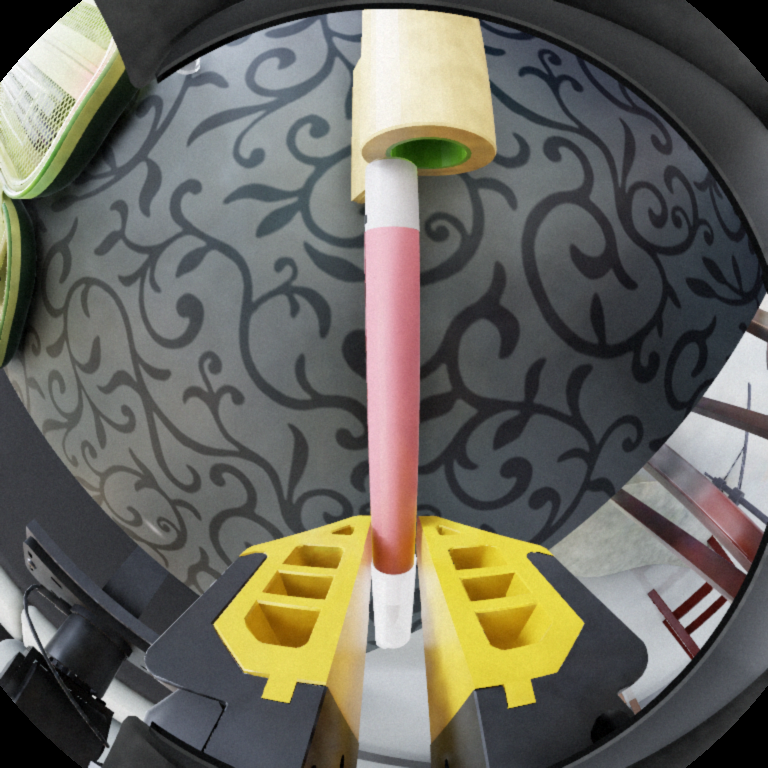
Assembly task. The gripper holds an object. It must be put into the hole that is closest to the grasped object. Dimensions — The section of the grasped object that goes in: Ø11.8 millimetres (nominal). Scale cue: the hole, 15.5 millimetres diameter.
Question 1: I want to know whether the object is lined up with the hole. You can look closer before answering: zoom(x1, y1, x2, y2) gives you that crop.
zoom(250, 60, 510, 320)
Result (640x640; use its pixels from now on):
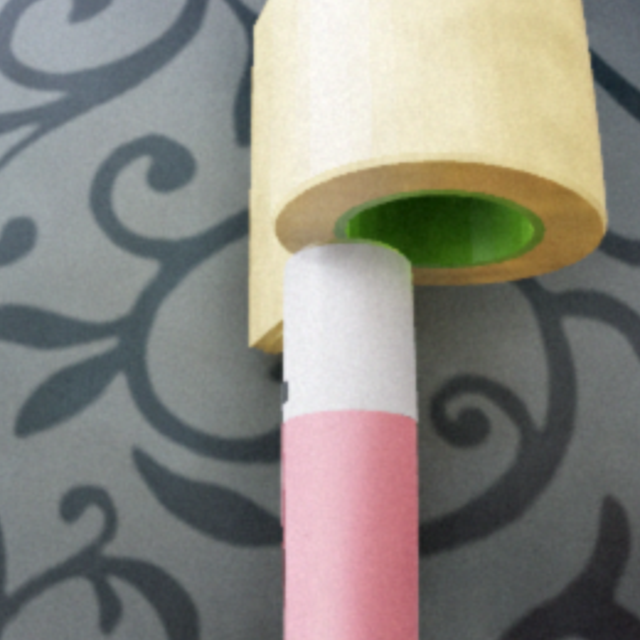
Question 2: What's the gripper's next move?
Move the object 7.9 mm to the right and 5.2 mm toward the viewer. Then slide it straight in.
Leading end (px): (347, 258)
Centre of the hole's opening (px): (439, 233)
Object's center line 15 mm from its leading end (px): (350, 413)
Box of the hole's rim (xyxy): [345, 195, 533, 264]
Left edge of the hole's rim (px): (344, 233)
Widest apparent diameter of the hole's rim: 187 px
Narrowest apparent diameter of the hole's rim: 70 px
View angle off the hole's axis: 66°
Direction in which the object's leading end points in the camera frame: [-0.01, -0.97, -0.24]
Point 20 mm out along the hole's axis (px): (444, 458)
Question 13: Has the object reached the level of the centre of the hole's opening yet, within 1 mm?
Yes
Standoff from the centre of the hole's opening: 0.3 mm
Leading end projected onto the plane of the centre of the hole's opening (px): (347, 255)
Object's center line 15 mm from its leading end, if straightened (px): (349, 414)
